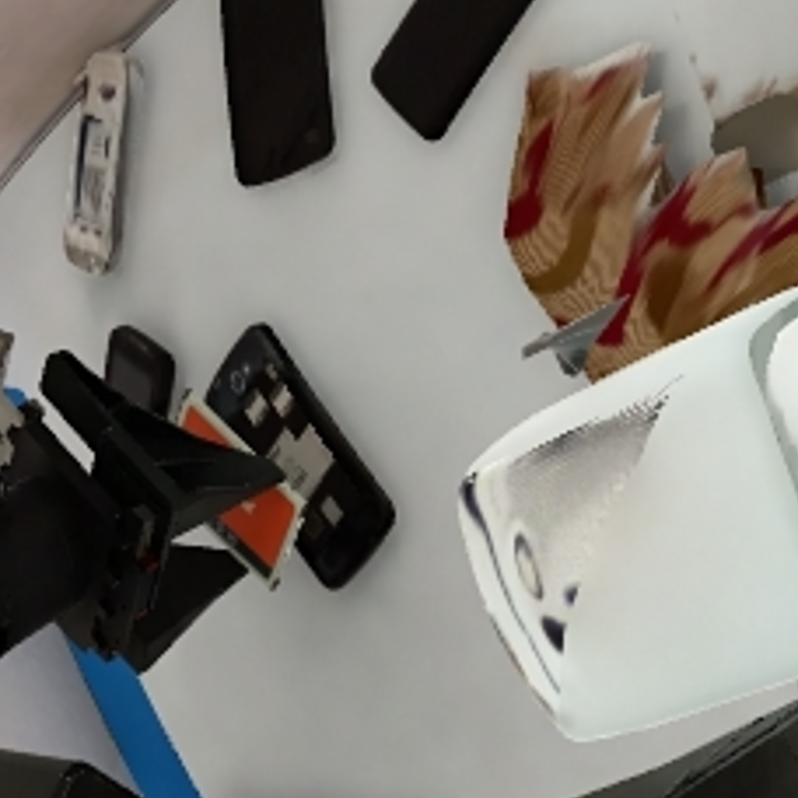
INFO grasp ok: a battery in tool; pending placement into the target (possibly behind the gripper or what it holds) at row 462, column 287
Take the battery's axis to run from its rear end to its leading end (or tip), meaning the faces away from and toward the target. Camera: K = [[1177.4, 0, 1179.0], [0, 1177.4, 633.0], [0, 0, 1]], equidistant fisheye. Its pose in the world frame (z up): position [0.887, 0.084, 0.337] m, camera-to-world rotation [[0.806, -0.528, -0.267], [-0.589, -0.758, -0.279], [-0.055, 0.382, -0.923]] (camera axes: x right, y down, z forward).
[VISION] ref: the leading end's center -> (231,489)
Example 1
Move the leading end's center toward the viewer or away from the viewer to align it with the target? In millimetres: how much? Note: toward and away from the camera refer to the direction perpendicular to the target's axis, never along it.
Can't tell exactly from this view: probably between 4.0 mm toward and 8.0 mm away. A closer look or another angle would help.
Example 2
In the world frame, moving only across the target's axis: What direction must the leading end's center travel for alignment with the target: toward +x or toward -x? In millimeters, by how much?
Hard to tell from this view: probably between 7.0 mm -x and 4.0 mm +x. A closer look or another angle would help.
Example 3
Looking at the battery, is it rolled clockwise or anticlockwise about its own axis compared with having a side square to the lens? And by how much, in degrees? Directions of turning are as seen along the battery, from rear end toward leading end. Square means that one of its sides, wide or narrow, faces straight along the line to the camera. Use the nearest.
Anticlockwise, 31°
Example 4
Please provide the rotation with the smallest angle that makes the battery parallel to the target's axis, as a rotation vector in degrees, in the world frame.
[-5, 0, 0]
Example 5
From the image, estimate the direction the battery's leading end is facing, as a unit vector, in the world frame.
[-0.01, 0.08, -1.00]
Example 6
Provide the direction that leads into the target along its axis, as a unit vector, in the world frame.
[0.00, 0.00, -1.00]
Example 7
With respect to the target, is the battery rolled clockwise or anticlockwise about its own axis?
Anticlockwise
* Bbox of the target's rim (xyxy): [220, 357, 361, 564]
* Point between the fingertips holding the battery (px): (249,506)
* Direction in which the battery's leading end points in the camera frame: [0.00, -0.44, 0.90]
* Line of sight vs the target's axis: 48°
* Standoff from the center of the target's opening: 45.4 mm
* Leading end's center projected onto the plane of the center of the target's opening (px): (293,462)
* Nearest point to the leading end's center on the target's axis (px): (225,489)
